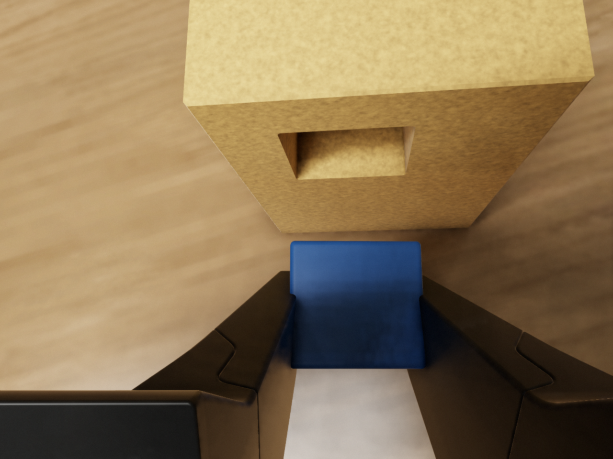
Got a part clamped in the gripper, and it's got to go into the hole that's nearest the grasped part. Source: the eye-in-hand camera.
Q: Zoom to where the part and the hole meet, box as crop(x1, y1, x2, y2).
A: crop(150, 40, 520, 410)
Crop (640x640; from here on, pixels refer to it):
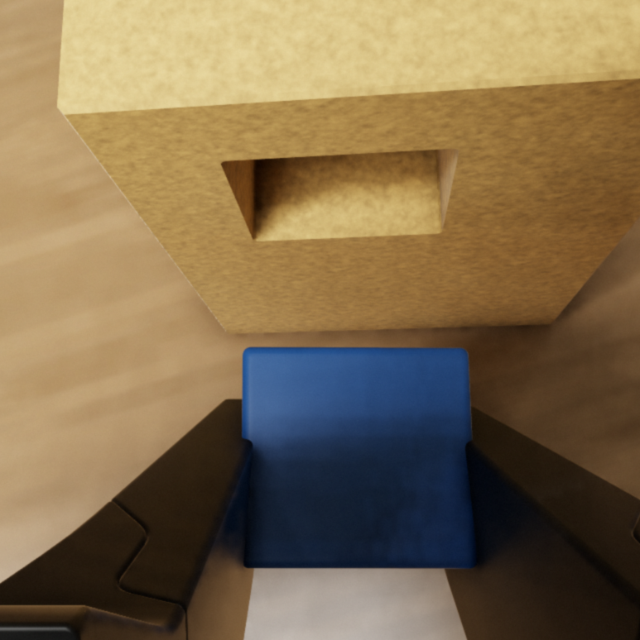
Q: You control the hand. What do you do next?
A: Swing the part's rear end 2 degrees closer to the camera, pivoting on its leading end. Turn it 8 degrees counterclockwise, as seen from its rear end. Shift the part 6.1 mm closer to the camera. Then push it straight in.
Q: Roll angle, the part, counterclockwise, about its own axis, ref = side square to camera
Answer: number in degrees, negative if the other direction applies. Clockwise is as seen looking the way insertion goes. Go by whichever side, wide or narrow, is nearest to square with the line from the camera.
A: -6
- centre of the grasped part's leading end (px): (345, 364)
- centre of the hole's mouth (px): (342, 201)
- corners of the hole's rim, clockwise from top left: (219, 161), (459, 148), (441, 233), (253, 241)
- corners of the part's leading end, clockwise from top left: (242, 345), (469, 346), (425, 379), (246, 378)
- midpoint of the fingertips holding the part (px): (330, 437)
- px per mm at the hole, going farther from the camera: 3.0
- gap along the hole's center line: 19.7 mm
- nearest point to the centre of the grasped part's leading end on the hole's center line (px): (346, 354)
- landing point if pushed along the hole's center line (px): (341, 218)
